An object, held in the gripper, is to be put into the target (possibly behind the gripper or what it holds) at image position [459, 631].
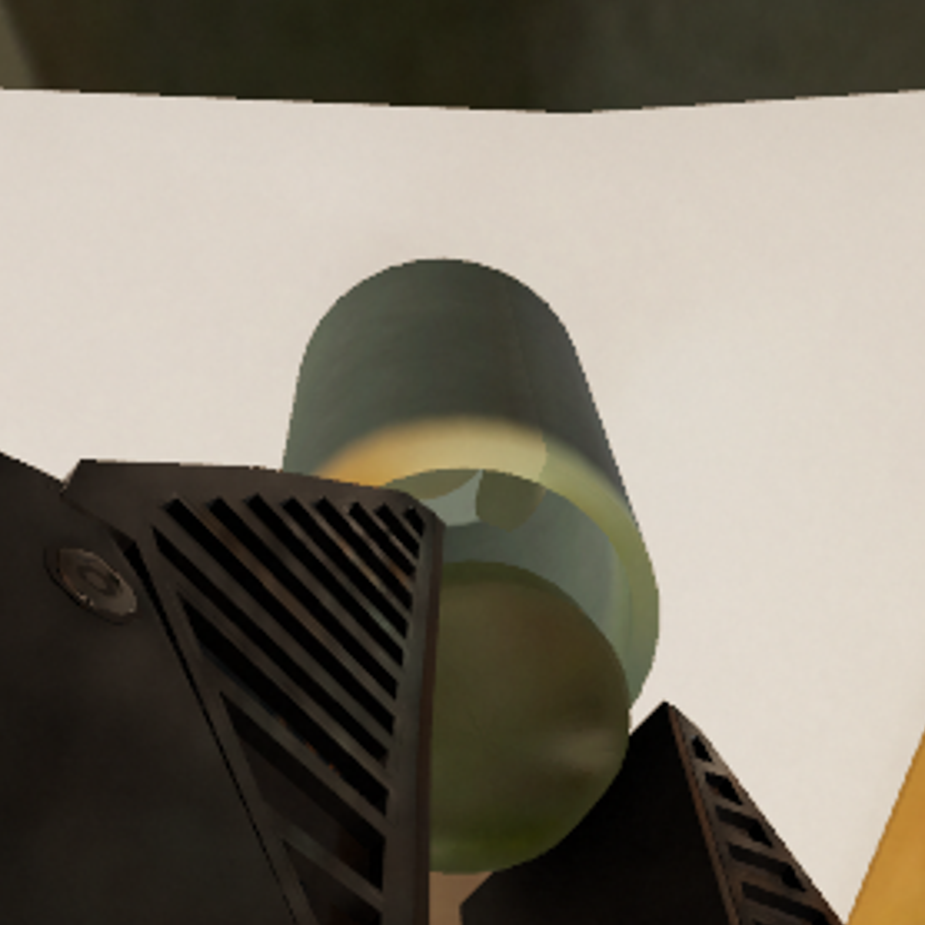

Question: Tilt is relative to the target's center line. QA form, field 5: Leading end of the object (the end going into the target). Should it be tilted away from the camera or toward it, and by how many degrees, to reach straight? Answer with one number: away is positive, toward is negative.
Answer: -7°

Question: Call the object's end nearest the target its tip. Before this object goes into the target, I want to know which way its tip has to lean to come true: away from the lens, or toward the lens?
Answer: Toward the lens

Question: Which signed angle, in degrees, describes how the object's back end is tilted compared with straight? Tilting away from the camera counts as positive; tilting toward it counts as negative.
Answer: -7°

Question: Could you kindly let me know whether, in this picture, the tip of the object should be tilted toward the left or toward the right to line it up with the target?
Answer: The tip should be tilted toward the right.

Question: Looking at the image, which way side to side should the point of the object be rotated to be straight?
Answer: Right
